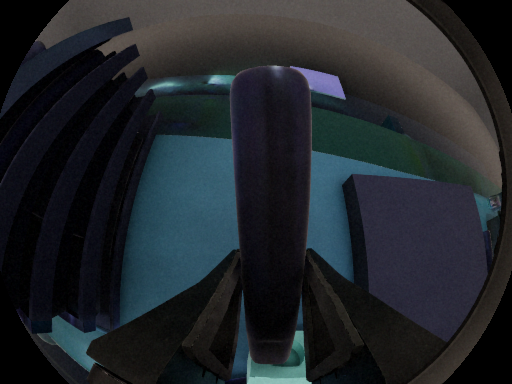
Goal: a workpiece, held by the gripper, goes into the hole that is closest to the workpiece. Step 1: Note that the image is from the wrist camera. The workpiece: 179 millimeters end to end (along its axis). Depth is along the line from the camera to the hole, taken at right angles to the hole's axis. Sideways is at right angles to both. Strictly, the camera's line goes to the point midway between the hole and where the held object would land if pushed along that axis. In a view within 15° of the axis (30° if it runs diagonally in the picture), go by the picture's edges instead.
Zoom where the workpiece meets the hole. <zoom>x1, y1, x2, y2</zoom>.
<zoom>150, 154, 380, 384</zoom>
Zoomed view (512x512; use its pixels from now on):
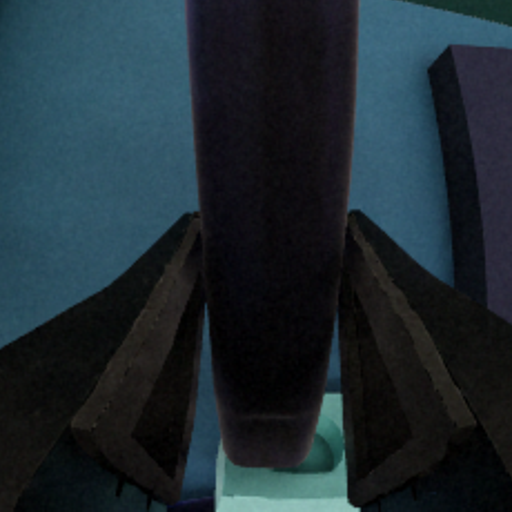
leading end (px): (267, 437)
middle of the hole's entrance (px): (298, 441)
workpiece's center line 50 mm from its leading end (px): (270, 364)
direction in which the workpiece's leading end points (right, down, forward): [0.03, 0.97, 0.25]
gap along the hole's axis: 0.0113 m
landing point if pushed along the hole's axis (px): (262, 451)
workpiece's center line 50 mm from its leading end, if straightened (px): (297, 352)
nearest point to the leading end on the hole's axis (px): (305, 427)
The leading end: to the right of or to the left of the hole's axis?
left
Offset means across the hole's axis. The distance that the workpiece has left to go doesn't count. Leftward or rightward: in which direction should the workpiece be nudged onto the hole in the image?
Rightward
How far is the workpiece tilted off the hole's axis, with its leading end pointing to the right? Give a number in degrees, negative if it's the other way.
7
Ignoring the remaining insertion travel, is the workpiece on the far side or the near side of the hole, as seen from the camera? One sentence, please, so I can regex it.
It is on the near side.
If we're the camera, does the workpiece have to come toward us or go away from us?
away from us
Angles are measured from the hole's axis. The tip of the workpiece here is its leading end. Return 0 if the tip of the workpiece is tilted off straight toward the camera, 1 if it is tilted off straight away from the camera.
1
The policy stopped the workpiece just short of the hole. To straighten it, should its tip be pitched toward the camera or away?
Its tip should be pitched toward the camera.
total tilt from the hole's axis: 11 deg
